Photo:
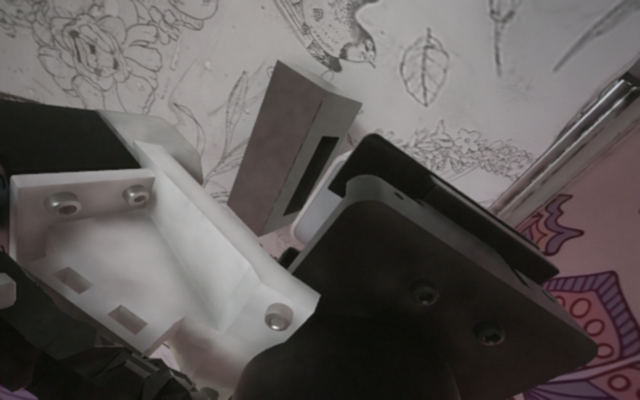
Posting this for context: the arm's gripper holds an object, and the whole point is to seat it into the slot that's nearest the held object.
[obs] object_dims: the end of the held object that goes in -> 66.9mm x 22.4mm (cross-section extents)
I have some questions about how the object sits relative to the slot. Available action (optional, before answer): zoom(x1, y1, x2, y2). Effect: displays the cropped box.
zoom(200, 70, 380, 250)
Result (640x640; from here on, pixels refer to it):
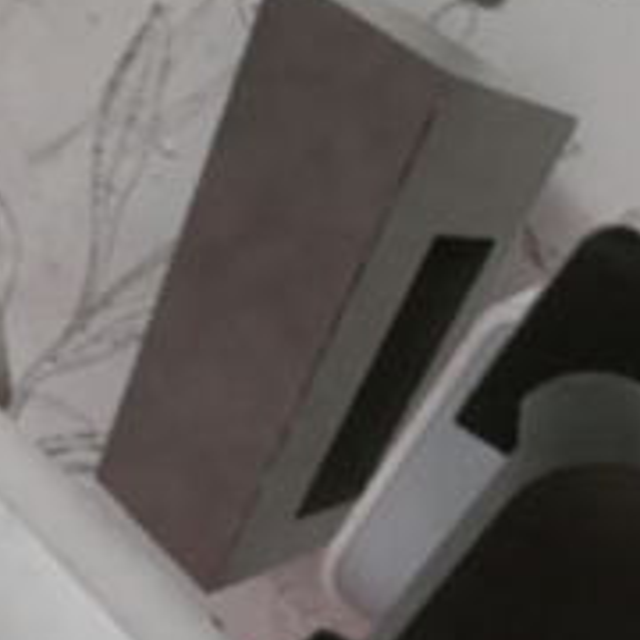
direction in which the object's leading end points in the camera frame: [-0.78, -0.61, 0.12]
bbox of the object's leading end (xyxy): [311, 281, 528, 572]
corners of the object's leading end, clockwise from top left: (489, 298), (528, 281), (362, 529), (311, 572)
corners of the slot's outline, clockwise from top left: (435, 234), (498, 238), (358, 499), (292, 522)
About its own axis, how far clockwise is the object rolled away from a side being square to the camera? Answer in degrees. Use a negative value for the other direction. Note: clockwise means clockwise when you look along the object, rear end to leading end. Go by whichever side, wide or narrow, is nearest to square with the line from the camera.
-26
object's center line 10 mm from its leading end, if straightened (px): (458, 465)
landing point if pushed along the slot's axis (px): (346, 372)
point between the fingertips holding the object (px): (537, 508)
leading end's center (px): (416, 430)
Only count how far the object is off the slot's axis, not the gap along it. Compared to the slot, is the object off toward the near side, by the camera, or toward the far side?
Toward the near side, 19 mm.
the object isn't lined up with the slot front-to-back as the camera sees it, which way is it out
forward, toward the camera
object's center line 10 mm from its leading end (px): (461, 465)
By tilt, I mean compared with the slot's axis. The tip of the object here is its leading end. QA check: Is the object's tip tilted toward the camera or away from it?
The tip is tilted 13° toward the camera.
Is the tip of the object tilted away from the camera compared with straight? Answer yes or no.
no
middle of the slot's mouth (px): (391, 385)
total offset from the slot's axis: 19 mm
